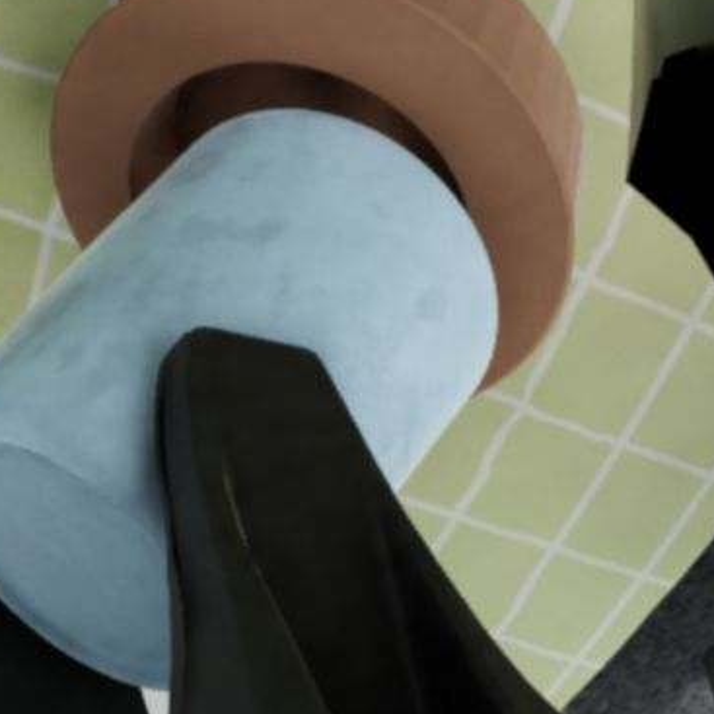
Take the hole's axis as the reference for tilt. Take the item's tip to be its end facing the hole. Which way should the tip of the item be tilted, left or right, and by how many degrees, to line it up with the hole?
Left, 10 degrees

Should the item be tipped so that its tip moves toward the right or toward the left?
Its tip should move toward the left.

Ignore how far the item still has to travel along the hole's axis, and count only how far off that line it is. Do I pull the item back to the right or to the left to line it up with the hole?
left

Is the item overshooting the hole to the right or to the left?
right

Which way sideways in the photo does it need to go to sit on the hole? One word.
left

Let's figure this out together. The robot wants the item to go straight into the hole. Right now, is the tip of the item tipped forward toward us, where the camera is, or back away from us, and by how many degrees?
Back away from us, 5 degrees.

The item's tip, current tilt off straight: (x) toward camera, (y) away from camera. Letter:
y
